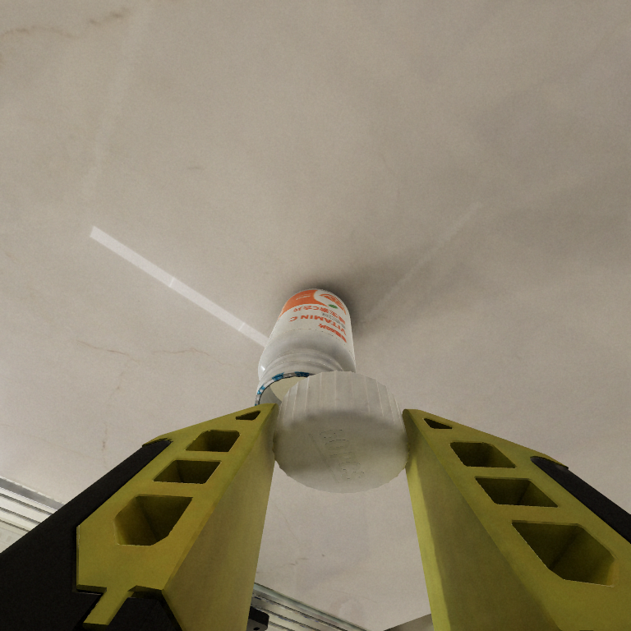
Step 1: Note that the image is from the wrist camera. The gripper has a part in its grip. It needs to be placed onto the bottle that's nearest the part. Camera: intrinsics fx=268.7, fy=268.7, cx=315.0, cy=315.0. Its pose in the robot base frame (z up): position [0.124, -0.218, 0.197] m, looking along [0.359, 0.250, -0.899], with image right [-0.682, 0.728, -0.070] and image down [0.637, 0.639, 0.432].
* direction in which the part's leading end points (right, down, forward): [0.06, -0.48, 0.87]

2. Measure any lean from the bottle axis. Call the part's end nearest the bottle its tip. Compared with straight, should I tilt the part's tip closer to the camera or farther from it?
Farther from the camera.

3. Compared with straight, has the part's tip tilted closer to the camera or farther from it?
Closer to the camera.
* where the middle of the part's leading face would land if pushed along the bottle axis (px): (338, 407)

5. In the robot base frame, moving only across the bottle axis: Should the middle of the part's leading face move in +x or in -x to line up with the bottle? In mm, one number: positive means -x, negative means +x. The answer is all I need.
-12
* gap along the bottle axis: 4 mm

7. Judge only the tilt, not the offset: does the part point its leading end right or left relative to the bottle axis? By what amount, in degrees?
left, 1 degree

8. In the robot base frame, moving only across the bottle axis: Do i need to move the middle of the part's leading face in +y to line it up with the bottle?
no

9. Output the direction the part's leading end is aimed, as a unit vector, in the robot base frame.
[-0.04, -0.05, -1.00]
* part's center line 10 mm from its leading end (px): (339, 441)

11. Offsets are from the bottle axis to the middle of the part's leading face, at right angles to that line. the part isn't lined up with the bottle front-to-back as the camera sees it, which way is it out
forward, toward the camera

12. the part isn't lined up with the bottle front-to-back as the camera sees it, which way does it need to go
back, away from the camera

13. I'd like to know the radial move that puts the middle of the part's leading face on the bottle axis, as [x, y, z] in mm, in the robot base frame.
[11.5, -8.2, 0.0]
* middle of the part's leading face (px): (338, 416)

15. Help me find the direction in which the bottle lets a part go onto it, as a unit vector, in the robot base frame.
[0.00, 0.00, -1.00]

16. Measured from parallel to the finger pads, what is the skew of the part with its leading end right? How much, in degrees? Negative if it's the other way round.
-1
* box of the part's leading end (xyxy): [279, 369, 399, 453]
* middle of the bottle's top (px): (301, 411)
